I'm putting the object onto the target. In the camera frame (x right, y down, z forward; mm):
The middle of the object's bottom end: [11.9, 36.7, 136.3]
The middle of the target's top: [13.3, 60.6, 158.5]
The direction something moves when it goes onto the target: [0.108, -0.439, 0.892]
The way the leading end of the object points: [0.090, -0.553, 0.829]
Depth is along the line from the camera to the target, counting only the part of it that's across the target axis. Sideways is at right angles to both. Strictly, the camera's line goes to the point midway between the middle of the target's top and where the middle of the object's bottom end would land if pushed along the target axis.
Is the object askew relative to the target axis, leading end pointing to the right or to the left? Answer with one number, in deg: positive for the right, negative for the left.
-1

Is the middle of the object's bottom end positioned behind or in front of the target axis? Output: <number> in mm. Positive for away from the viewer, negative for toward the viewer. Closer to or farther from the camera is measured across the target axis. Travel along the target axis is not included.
-31

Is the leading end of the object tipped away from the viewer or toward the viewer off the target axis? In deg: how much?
7° toward
